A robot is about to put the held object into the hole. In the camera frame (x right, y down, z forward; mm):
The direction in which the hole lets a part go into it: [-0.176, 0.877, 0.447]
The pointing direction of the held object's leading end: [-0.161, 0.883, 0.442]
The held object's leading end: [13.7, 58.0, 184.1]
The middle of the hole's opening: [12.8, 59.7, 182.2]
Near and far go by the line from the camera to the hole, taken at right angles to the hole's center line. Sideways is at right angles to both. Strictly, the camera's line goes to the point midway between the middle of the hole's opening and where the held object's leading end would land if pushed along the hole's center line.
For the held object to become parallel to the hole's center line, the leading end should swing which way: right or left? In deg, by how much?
Left, 1.0°
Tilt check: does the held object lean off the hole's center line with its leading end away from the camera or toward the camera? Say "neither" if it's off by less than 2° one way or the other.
neither
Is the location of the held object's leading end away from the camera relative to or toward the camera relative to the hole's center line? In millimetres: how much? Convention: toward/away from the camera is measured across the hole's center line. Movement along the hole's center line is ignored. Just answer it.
Away, 2.5 mm
